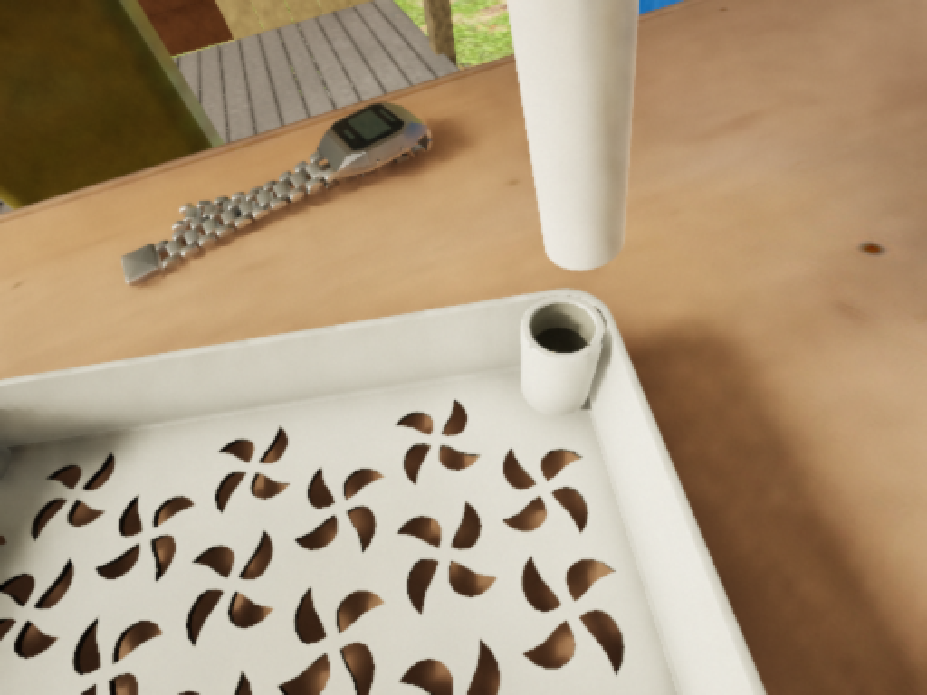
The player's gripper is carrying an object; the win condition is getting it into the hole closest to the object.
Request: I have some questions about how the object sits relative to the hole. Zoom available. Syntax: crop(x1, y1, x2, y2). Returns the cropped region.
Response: crop(310, 0, 840, 530)
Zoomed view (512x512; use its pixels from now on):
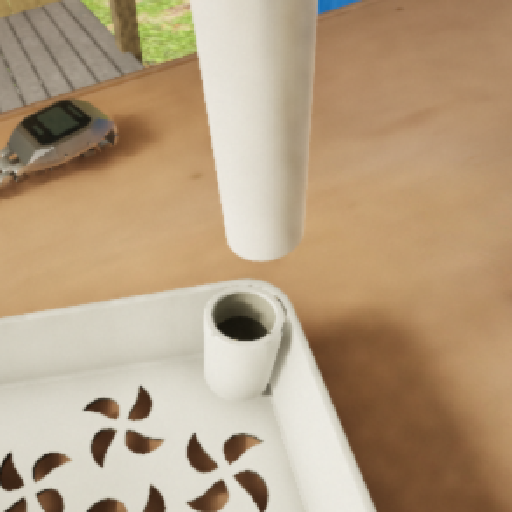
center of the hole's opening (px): (244, 314)
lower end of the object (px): (264, 234)
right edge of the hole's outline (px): (276, 318)
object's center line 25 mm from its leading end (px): (256, 76)
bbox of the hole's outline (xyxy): [213, 290, 276, 340]
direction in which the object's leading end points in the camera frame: [0.27, 0.52, 0.81]
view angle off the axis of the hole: 37°
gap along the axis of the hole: 18.9 mm
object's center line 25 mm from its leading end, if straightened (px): (291, 66)
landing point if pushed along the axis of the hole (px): (253, 304)
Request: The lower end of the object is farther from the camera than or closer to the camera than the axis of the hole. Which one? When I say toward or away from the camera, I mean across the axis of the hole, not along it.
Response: farther
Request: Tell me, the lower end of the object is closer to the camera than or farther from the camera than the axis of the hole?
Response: farther
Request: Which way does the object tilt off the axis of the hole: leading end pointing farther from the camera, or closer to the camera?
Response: farther
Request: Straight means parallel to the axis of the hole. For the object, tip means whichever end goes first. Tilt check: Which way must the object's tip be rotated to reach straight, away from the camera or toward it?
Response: The tip must be rotated 3° toward the camera.
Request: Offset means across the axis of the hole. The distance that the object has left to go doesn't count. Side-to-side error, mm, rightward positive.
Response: 1.4 mm
